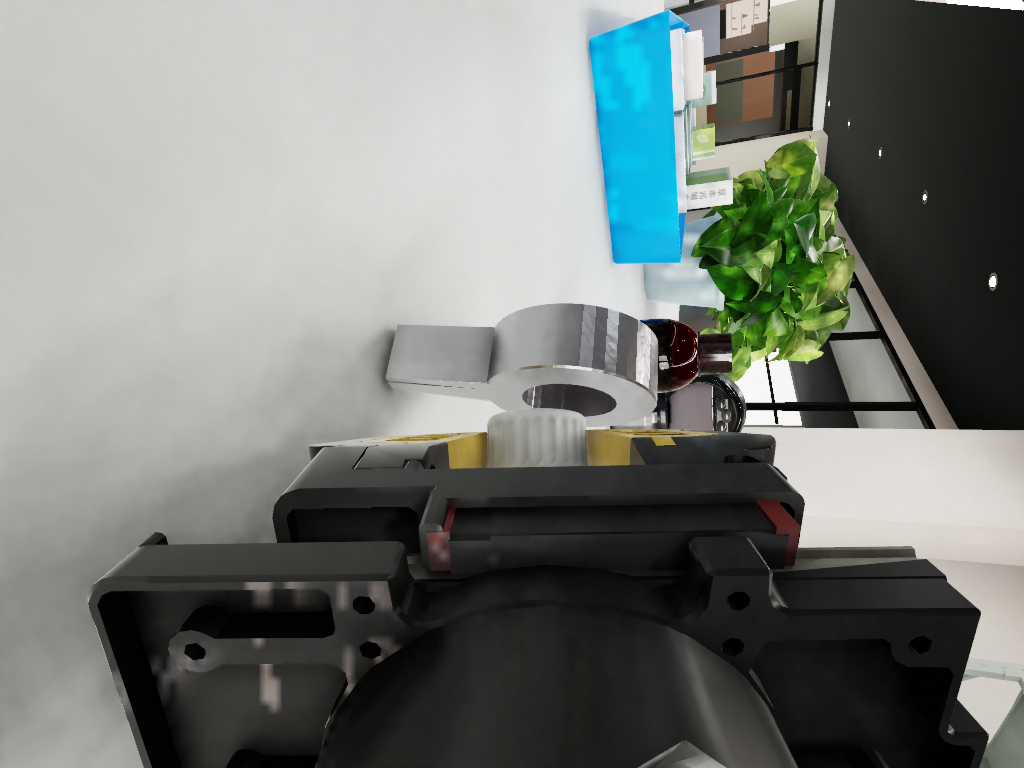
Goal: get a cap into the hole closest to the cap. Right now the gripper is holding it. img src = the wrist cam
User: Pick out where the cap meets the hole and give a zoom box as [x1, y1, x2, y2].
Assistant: [410, 270, 720, 580]
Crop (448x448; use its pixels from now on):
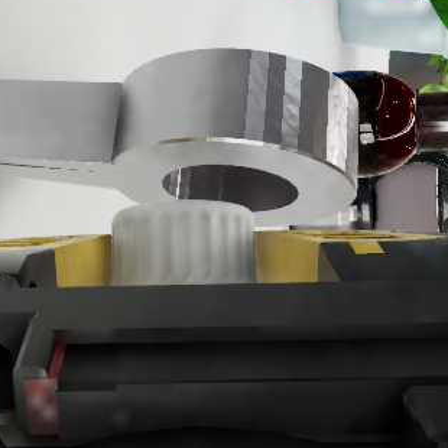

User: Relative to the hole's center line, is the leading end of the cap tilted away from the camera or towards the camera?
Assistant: Towards

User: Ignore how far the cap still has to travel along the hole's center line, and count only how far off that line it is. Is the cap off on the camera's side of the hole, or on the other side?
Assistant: the camera's side

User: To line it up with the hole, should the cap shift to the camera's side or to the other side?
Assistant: the other side

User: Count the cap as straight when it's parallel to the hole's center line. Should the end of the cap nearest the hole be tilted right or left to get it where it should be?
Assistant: right

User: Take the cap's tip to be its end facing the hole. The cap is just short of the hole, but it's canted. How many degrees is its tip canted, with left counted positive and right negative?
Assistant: +8°
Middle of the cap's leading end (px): (182, 212)
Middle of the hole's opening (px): (229, 190)
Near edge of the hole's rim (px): (233, 165)
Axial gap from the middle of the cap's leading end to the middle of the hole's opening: 10.0 mm
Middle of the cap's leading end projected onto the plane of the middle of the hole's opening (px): (187, 167)
